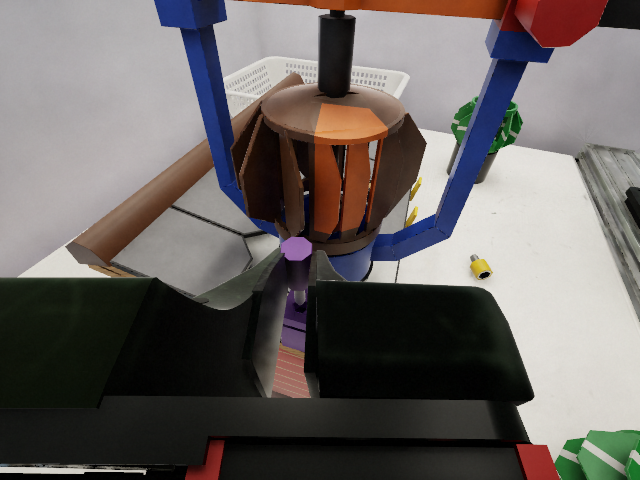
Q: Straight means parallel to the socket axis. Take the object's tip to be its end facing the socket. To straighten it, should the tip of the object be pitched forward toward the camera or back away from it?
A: The tip should be pitched forward toward the camera.
